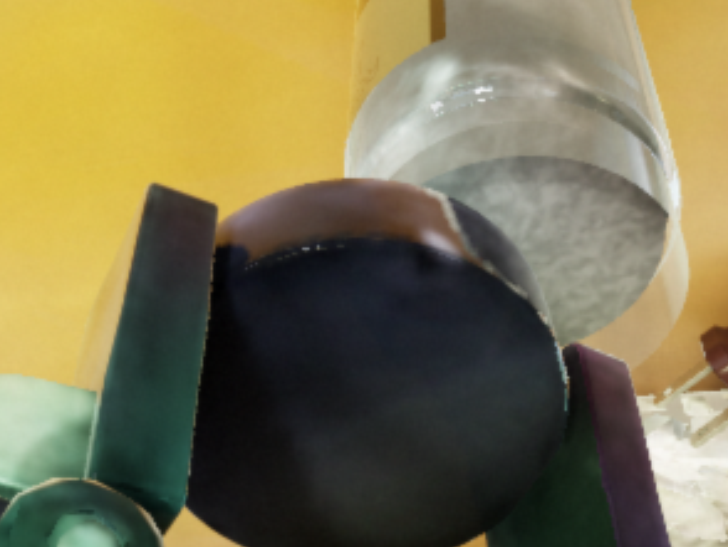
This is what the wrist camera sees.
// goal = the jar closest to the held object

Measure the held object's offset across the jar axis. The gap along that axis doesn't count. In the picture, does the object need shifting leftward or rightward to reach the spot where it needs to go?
It needs shifting rightward.
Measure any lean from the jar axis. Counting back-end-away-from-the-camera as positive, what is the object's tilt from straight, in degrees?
-9 degrees
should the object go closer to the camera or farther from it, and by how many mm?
closer to the camera, 1.2 mm
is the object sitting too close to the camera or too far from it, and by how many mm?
too far from the camera, 1.2 mm
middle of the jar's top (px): [512, 250]
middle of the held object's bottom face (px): [353, 353]
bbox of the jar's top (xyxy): [362, 121, 667, 355]
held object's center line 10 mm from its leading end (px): [357, 409]
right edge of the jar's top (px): [666, 245]
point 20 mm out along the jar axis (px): [524, 367]
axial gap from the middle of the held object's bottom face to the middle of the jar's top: 16.1 mm
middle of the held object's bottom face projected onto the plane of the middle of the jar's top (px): [358, 261]
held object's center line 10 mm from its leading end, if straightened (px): [350, 419]
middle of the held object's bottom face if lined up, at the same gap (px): [521, 342]
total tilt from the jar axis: 10 degrees
